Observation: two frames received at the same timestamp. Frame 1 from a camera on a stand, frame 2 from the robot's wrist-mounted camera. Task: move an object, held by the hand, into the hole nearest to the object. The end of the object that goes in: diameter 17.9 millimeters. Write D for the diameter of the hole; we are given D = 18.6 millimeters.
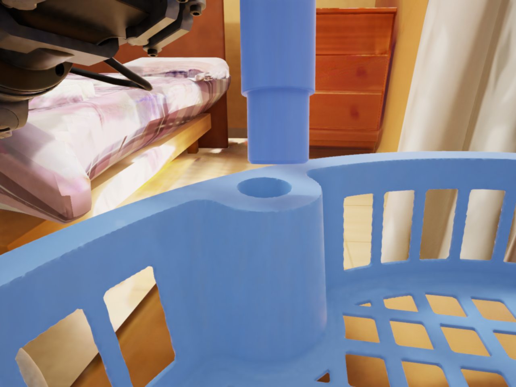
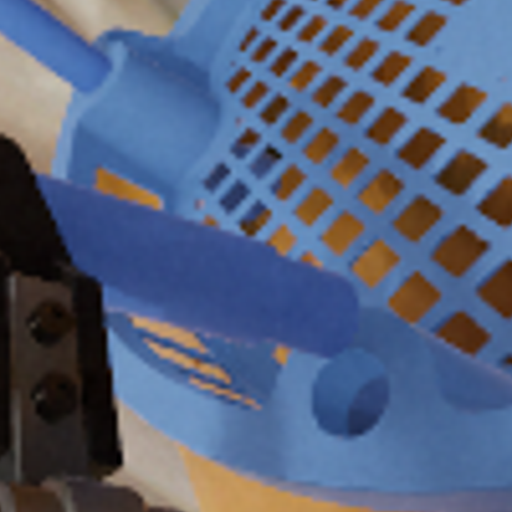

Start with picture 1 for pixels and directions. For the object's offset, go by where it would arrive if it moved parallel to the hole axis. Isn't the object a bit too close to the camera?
Yes
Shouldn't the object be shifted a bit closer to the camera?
No
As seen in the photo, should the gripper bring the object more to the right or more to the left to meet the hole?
It should bring it more to the left.
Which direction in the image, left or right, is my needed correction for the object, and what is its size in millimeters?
Left, 4.2 mm
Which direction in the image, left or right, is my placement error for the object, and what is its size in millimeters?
Right, 4.2 mm
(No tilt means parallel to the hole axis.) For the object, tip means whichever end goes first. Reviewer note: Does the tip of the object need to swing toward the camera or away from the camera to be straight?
The tip needs to swing 15.9° away from the camera.
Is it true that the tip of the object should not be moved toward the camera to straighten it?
Yes
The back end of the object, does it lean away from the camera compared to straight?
Yes
